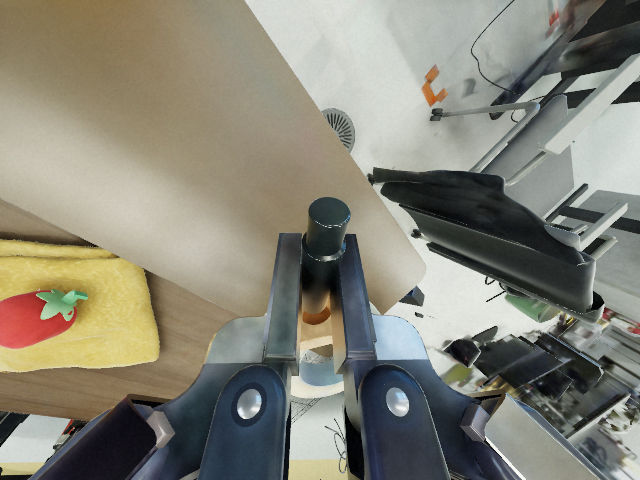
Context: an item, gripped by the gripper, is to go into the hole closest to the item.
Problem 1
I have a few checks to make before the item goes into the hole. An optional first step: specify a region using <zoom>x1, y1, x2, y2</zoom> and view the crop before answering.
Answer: <zoom>270, 250, 370, 350</zoom>
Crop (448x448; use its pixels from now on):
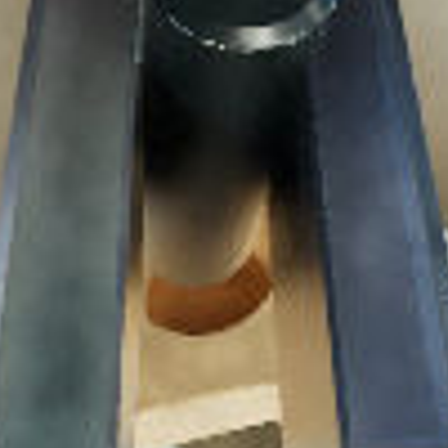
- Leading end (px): [193, 227]
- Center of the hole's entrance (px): [198, 244]
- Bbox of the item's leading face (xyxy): [133, 170, 253, 289]
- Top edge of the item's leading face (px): [194, 170]
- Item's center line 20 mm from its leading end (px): [210, 140]
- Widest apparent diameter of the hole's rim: 174 px
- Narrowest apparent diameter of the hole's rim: 168 px
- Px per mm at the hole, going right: 9.5
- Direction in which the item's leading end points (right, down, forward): [-0.09, 0.60, 0.80]
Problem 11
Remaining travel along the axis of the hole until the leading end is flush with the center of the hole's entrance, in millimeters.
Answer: Unclear when looking along the axis: about 0 to 10 mm. A side view would settle it.
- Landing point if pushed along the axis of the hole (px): [197, 244]
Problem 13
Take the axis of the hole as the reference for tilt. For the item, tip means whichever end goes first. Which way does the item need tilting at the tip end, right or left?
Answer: Right
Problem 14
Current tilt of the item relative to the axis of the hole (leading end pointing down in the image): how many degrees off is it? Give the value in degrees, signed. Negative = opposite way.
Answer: +5
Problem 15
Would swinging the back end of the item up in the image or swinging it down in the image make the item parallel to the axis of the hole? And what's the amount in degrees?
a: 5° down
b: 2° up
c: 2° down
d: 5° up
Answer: a
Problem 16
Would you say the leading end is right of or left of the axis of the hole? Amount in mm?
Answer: 0.1 mm left
